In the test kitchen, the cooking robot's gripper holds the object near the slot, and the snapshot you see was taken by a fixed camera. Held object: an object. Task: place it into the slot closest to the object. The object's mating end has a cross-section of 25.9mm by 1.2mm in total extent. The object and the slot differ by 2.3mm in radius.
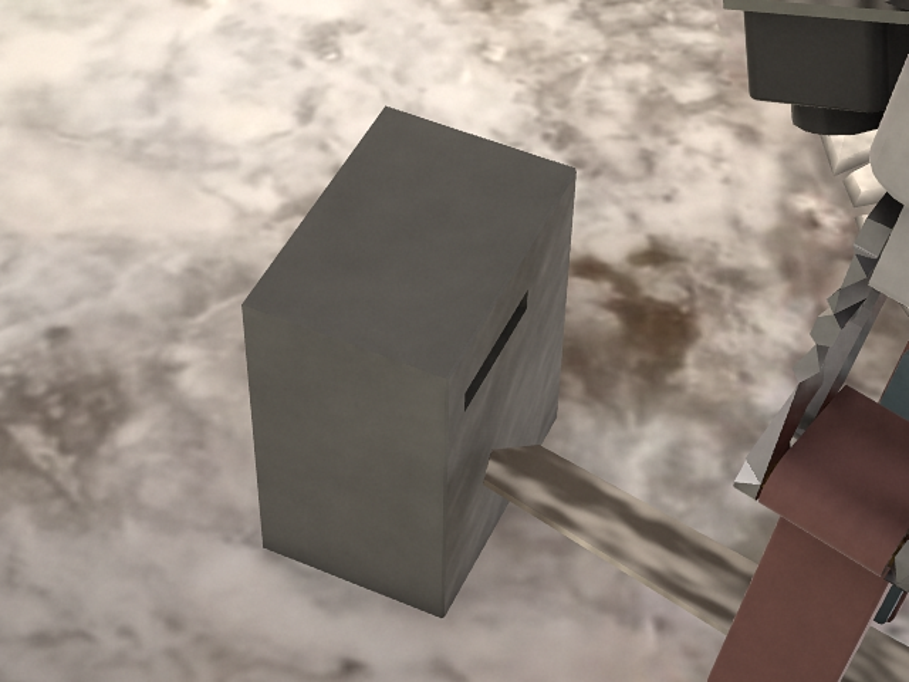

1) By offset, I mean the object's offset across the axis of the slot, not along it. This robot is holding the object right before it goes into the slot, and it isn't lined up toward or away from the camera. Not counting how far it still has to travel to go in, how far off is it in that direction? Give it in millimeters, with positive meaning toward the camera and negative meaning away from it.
-7 mm
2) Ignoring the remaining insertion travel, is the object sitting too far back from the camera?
Yes.
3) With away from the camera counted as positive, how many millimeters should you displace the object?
-7 mm
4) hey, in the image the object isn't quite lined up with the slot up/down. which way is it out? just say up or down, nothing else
down
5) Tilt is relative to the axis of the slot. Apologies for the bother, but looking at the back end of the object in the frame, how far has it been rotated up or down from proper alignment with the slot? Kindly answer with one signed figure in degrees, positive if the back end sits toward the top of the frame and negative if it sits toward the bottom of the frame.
-9°
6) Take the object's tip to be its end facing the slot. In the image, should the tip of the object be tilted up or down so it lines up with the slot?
down
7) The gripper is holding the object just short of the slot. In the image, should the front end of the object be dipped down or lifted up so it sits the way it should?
down
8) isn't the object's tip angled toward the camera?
no
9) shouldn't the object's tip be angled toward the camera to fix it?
yes
